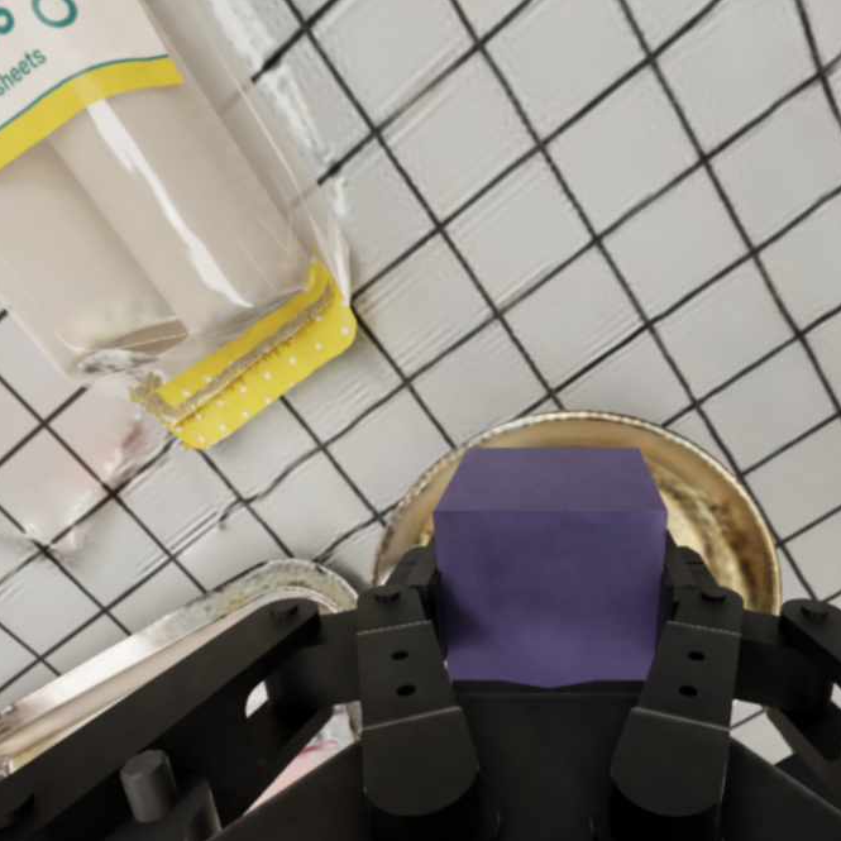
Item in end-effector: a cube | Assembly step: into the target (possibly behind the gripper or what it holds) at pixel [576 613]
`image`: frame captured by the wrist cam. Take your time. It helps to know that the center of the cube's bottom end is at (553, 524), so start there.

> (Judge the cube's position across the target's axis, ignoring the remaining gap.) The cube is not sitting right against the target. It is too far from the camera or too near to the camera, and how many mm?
Too near to the camera, by 35.2 mm.
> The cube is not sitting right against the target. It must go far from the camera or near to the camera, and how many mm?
Far from the camera, by 35.2 mm.
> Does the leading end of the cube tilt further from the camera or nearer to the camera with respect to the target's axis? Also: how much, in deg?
4° nearer
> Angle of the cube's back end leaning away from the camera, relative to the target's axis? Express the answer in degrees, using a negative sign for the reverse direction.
4
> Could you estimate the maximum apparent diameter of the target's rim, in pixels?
390
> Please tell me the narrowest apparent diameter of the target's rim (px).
342
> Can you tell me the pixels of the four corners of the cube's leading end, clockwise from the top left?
(466, 447), (639, 446), (631, 593), (476, 594)
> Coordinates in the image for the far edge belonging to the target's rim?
(575, 770)
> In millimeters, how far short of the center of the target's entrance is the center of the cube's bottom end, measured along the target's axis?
7.0 mm
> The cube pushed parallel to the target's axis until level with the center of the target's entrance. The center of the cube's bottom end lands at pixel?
(553, 517)
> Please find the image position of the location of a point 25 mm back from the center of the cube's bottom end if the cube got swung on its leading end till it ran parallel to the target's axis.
(551, 554)
